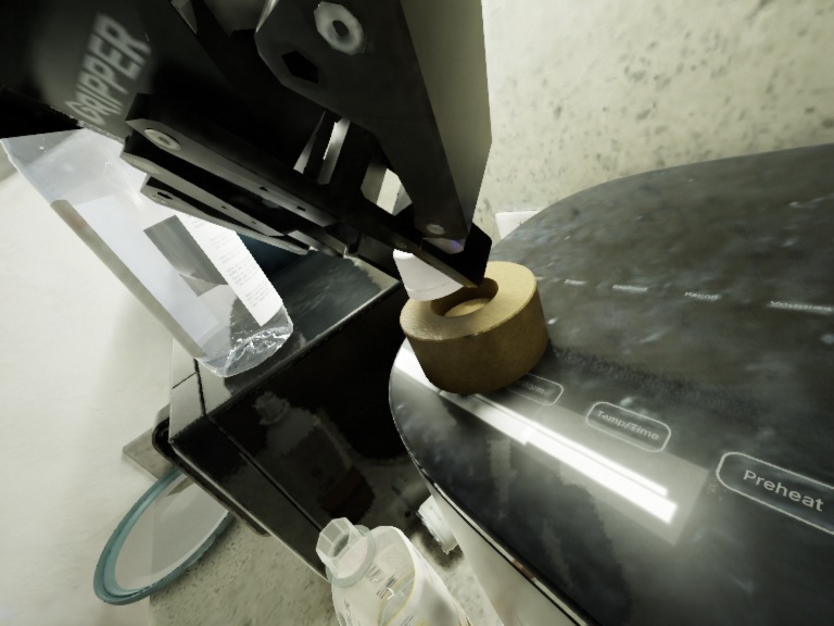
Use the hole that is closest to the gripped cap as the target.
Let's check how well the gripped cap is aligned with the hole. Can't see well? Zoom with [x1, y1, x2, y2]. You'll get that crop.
[380, 190, 580, 390]
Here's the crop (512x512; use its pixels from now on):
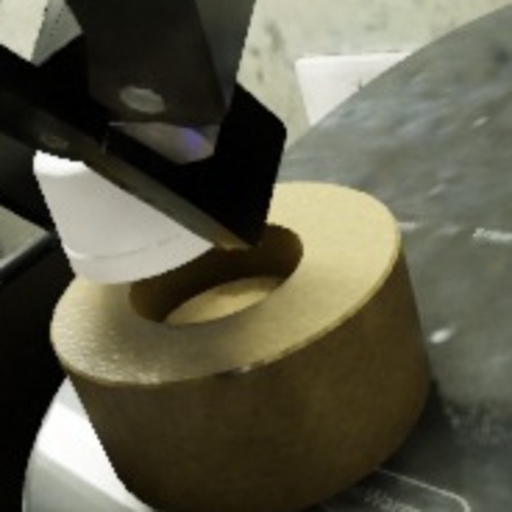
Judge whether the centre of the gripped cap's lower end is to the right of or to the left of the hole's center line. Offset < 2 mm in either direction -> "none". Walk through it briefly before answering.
Bottom at (152, 236), hole at (213, 270)
Gap along the axis ≈ 9.5 mm
Pushed straight in, it lands at (171, 282)
Its miss has a component of 44.1 px left
Scale that way ≈ 5.82 px/mm
Offset = 44.1 / 5.82 = 7.6 mm
Final answer: Left
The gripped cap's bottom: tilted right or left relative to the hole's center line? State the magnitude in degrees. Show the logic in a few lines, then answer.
Bottom at (152, 236)
10 mm back along its center line: (133, 183)
If it were straight, that would be at (132, 184)
The difference has a component of 1.0 px right
At about 6.14 px/mm, that's 1.0 / 6.14 = 0.2 mm
Its tail end leans asin(0.2 / 10) = 1° that way, so its bottom points left
Final answer: Left, 1°
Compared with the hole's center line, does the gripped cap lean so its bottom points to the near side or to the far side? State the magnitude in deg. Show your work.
If it were straight, the gripped cap would be seen about 65° from end-on
It's seen about 66° from end-on
Its tail end leans 66 - 65 = 1° to the far side, so its bottom points to the near side
Final answer: Near side, 1°
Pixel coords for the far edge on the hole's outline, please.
(197, 234)
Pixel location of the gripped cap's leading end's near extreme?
(164, 273)
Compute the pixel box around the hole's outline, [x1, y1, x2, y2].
[129, 222, 303, 324]
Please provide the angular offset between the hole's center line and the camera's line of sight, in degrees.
62°
